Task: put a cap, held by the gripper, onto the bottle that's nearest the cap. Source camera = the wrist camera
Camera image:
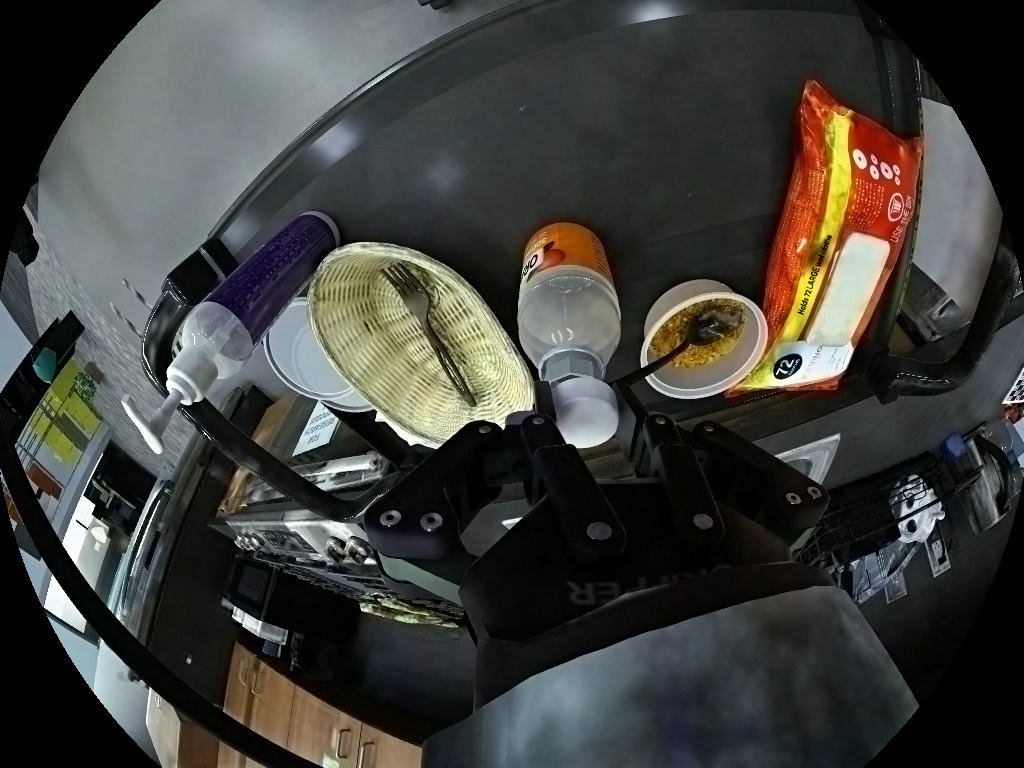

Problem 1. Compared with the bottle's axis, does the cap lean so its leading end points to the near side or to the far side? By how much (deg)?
5.0° to the far side
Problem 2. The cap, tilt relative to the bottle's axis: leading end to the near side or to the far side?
Far side
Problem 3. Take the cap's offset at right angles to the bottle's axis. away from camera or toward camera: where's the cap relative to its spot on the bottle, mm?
away from camera, 4.1 mm
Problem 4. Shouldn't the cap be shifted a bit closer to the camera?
Yes
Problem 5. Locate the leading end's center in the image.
(581, 404)
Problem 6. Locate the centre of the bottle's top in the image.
(573, 394)
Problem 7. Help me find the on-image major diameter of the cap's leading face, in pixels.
71
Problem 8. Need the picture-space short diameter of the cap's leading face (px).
51
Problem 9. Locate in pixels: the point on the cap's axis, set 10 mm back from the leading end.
(582, 419)
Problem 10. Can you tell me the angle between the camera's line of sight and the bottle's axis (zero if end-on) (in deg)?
48.5
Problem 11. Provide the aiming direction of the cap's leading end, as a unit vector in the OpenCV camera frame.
[0.07, -0.66, 0.74]
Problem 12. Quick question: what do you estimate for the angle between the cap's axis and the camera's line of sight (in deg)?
45.2
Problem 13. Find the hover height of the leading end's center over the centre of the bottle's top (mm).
3.2
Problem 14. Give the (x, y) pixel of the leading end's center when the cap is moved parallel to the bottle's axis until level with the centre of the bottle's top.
(580, 399)
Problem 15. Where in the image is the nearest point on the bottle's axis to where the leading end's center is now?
(573, 399)
